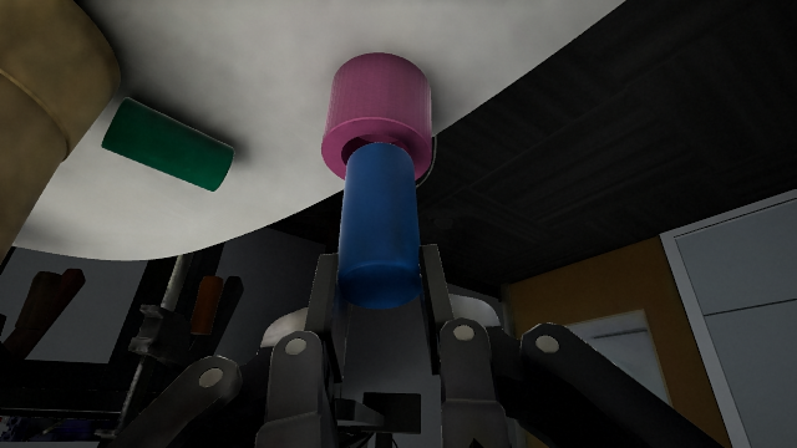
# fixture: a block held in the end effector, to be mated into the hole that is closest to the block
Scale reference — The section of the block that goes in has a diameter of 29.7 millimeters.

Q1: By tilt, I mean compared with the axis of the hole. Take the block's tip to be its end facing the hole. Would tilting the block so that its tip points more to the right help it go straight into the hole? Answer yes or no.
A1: yes
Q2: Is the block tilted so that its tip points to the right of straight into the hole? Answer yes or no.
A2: no
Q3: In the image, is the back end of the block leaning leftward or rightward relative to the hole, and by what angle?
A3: Rightward, 3°
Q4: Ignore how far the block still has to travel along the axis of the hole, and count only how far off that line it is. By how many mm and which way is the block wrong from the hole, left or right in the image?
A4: 2.1 mm right
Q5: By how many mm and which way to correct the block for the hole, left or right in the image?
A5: 2.1 mm left
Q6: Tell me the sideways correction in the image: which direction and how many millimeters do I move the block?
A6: Left, 2.1 mm
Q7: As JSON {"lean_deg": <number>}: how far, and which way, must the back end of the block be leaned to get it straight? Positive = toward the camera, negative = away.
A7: {"lean_deg": -13}
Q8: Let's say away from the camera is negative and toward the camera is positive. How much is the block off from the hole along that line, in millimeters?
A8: +10.1 mm
